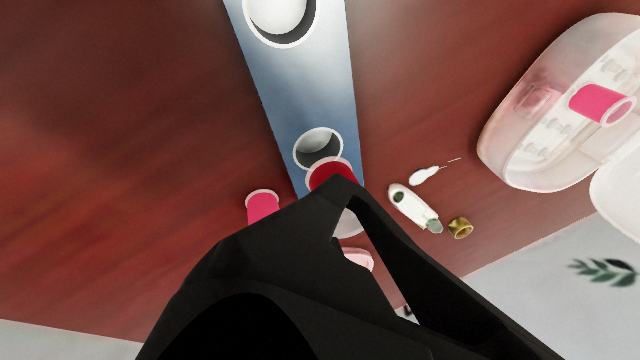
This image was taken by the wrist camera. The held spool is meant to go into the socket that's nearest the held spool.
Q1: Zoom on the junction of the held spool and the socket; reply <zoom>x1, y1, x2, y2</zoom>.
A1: <zoom>230, 90, 380, 240</zoom>
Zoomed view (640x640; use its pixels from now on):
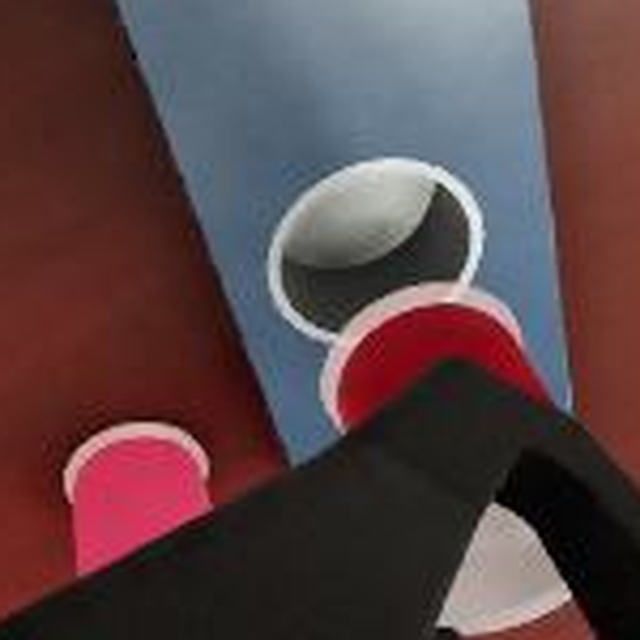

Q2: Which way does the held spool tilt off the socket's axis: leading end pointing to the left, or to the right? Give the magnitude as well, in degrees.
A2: 0.1° right

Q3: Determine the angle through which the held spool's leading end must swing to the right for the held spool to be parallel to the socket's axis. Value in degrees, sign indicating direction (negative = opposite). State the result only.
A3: -0.1

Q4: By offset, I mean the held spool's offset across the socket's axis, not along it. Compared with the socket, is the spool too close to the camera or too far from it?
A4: Too close

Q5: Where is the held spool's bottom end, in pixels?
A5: (421, 365)

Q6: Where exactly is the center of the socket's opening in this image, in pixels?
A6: (377, 258)

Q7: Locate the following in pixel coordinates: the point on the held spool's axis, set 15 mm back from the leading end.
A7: (464, 461)

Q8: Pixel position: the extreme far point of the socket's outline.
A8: (408, 325)

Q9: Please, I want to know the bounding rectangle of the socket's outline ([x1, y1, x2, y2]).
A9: [279, 170, 471, 336]

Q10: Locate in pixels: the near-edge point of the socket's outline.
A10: (342, 181)

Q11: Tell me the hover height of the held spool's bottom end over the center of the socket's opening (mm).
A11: 25

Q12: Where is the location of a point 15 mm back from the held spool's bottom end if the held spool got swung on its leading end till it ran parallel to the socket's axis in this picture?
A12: (465, 461)

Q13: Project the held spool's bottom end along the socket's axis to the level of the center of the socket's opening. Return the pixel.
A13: (362, 237)

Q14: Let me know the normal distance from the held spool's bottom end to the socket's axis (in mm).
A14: 4
